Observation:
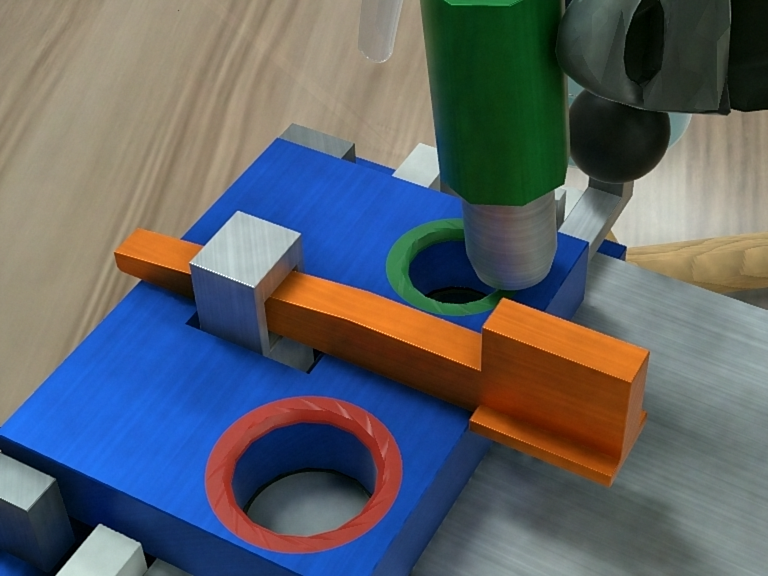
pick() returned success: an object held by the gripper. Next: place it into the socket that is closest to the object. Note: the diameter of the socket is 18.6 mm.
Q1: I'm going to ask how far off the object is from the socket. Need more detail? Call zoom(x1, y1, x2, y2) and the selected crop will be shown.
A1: zoom(350, 0, 760, 410)
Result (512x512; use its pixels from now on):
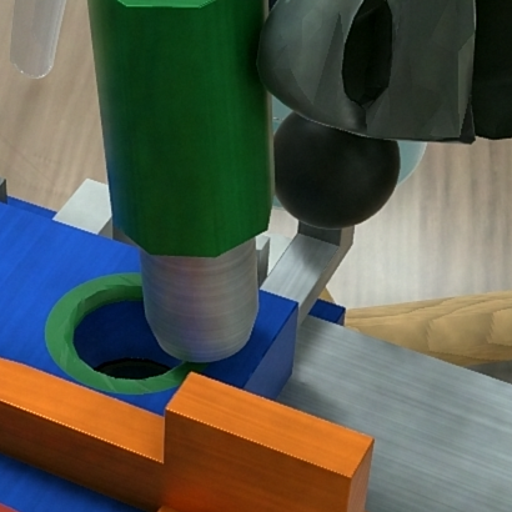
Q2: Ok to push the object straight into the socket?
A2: No. Tilt the object's upper end 5° to the right, pivoting on its lower end. Move the object 11 mm to the left and 2 mm further from the camera. Then guide it straight in.
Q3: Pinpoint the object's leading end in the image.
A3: (203, 331)
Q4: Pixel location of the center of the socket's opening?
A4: (132, 331)
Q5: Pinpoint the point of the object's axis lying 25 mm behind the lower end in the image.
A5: (193, 200)
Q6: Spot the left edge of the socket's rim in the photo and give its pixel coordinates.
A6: (67, 330)
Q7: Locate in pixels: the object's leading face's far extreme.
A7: (203, 299)
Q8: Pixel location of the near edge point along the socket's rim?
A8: (130, 377)
